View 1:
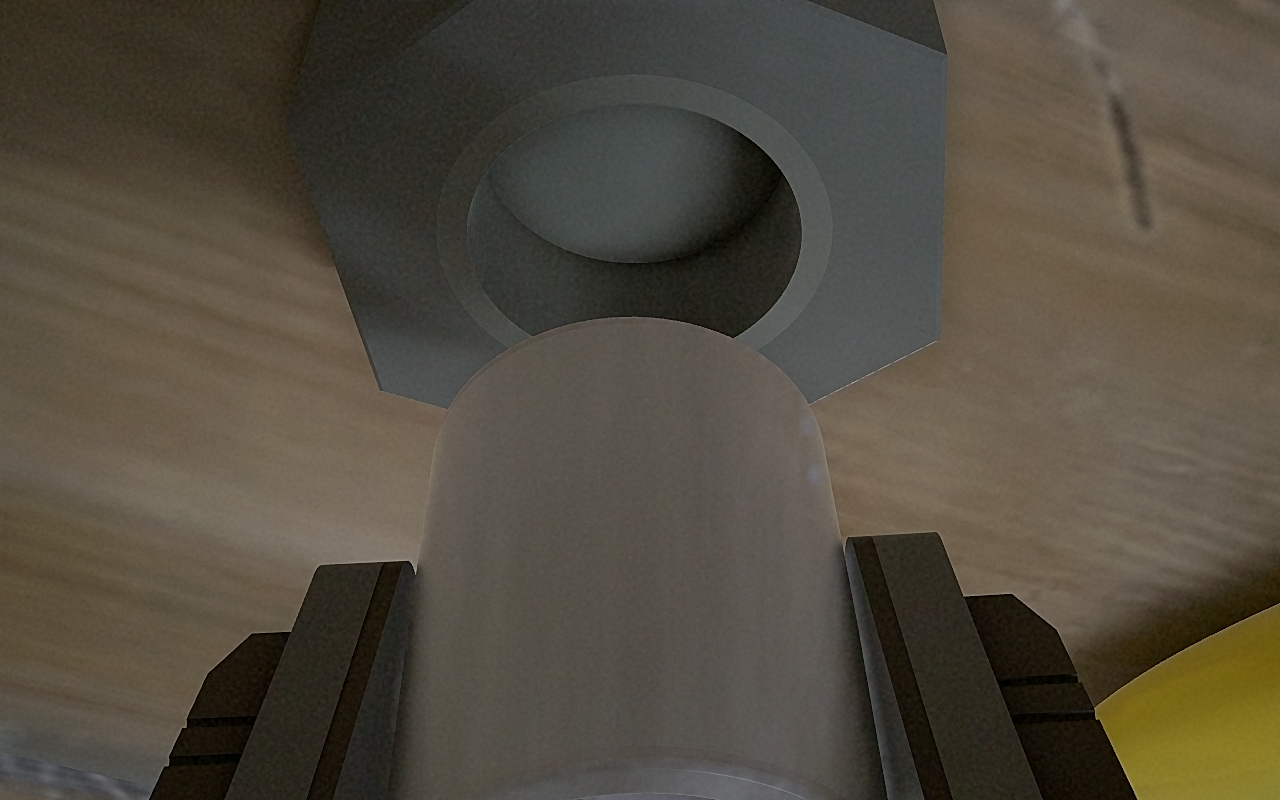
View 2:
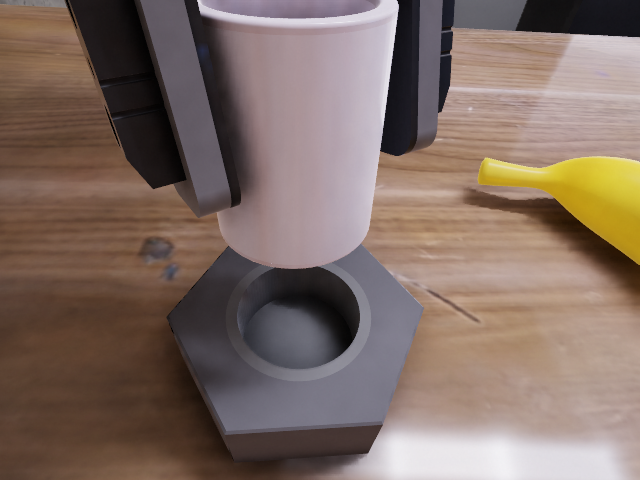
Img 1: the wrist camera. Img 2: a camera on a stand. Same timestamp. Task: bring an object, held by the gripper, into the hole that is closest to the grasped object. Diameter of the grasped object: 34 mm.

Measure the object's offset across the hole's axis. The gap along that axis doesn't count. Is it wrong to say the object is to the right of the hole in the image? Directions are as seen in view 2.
Yes
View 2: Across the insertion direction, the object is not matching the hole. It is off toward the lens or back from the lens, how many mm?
Back from the lens, 3 mm.
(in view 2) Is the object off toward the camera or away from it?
away
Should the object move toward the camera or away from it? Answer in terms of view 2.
toward
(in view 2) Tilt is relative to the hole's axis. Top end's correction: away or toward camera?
toward
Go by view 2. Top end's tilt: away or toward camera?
away
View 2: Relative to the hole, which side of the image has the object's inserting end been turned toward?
Right
